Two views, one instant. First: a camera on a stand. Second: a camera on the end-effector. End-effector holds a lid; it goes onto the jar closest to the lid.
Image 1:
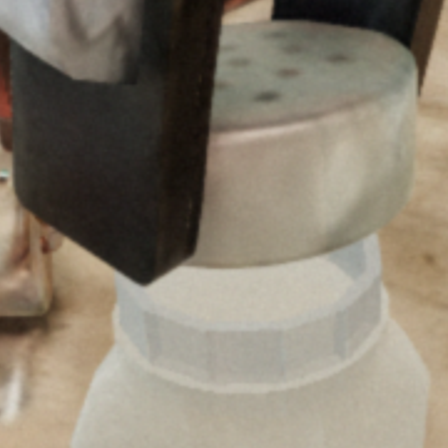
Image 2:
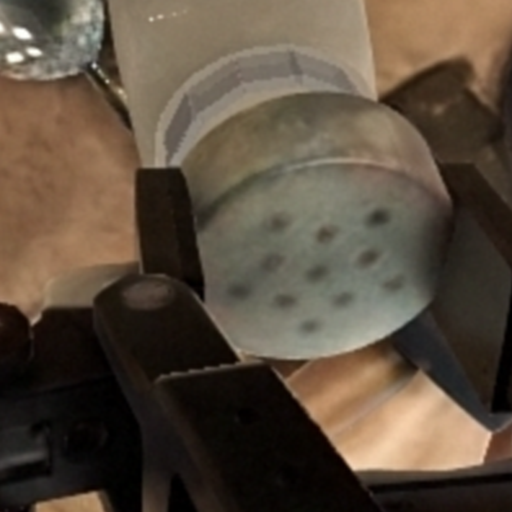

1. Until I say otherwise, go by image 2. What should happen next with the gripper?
Tilt the lid's rear end 3° to the right and 4° toward the viewer, pivoting on its leading end. Move the lid 2.0 mm to the left and 1.8 mm away from the viewer. Then push it straight on.
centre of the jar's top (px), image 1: [248, 252]
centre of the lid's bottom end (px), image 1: [253, 192]
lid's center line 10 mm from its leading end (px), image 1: [246, 115]
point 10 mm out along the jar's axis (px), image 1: [245, 185]
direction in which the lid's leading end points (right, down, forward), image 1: [0.07, 0.82, 0.56]
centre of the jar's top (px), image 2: [278, 173]
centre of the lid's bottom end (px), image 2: [300, 197]
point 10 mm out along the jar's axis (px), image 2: [291, 209]
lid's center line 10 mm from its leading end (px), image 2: [312, 241]
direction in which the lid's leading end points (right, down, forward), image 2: [-0.05, -0.53, 0.85]
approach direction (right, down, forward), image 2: [-0.07, -0.45, 0.89]
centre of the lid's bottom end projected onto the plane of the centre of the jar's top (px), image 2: [287, 160]
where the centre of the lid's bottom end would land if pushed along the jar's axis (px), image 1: [256, 263]
